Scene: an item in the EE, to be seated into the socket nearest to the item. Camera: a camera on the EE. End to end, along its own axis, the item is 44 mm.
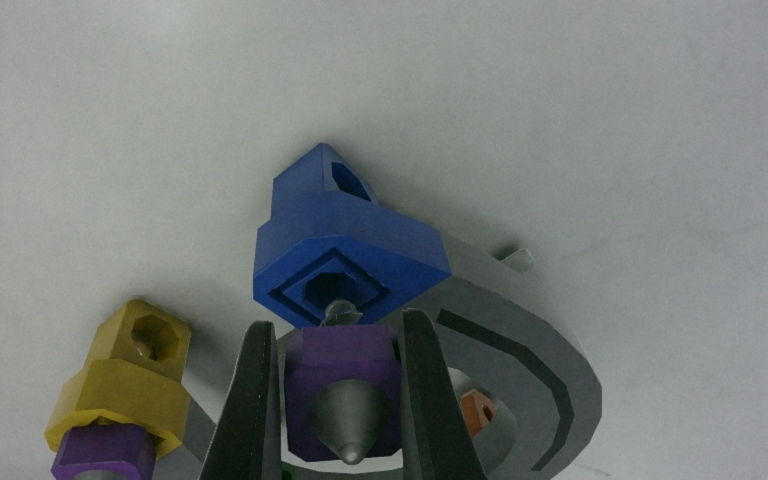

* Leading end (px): [340, 307]
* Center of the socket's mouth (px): [331, 293]
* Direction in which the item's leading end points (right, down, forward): [-0.12, -0.41, 0.91]
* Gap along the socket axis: 0.0019 m
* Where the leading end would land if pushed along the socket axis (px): [339, 301]
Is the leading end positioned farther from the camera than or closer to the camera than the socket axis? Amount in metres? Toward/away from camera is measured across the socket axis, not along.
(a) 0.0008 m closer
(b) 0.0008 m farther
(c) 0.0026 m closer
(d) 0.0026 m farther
d
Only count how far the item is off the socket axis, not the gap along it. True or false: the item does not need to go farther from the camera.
True
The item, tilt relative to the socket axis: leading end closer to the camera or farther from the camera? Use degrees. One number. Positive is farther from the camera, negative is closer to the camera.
+17
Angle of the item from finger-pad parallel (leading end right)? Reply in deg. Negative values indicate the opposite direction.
-2
